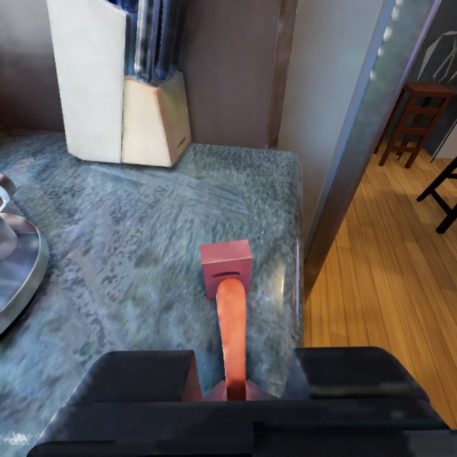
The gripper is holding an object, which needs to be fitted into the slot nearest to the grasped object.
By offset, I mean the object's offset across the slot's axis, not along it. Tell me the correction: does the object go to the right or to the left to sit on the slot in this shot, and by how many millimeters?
To the left, 3.2 millimeters

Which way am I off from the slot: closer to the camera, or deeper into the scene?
Deeper into the scene.

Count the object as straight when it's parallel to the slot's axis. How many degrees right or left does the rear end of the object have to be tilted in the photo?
6° right.

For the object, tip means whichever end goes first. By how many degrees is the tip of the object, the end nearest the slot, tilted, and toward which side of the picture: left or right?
6° to the right

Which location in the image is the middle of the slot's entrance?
(225, 275)

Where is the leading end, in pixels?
(230, 279)

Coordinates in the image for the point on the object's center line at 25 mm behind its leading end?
(232, 310)

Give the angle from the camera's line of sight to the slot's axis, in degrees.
56

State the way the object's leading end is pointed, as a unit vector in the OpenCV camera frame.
[-0.06, -0.76, 0.64]

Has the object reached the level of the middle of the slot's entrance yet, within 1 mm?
Yes

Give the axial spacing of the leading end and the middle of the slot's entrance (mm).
0.4

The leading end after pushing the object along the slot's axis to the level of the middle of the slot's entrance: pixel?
(230, 279)

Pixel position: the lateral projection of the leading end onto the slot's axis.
(225, 275)
